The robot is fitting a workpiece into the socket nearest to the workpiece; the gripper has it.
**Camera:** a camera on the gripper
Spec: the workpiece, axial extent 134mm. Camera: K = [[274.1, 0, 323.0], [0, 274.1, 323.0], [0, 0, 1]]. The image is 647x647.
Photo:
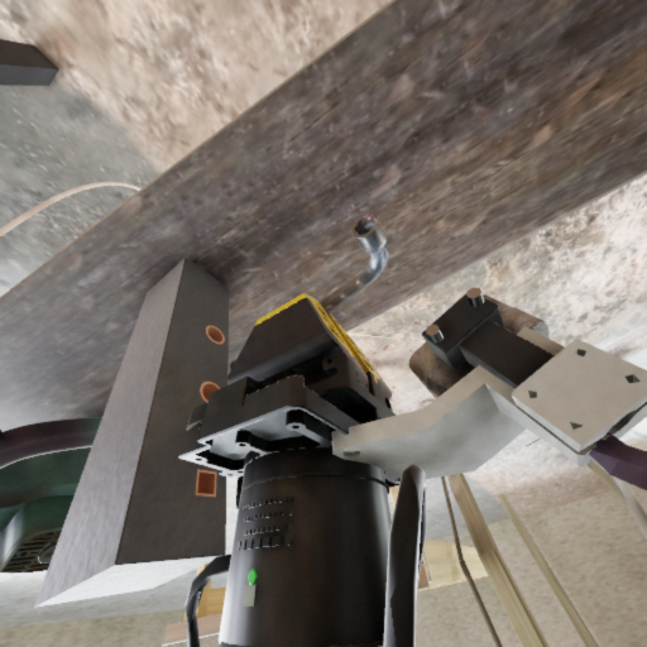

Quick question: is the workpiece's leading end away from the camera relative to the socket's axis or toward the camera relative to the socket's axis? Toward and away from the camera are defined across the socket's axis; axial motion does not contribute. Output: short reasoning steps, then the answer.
Leading end at x=236, y=370, socket at x=212, y=393
Gap along the axis ≈ 24.5 mm
Pushed straight in, it lands at x=213, y=386
Its miss has a component of 5.2 px away from the camera
Scale that way ≈ 0.99 px/mm
Offset = 5.2 / 0.99 = 5.3 mm
Answer: away
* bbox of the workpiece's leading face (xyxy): [229, 361, 244, 378]
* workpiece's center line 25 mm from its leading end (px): x=262, y=351
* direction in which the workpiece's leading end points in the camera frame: [-0.78, 0.56, 0.26]
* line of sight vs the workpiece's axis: 55°
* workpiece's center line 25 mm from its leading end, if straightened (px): x=262, y=352
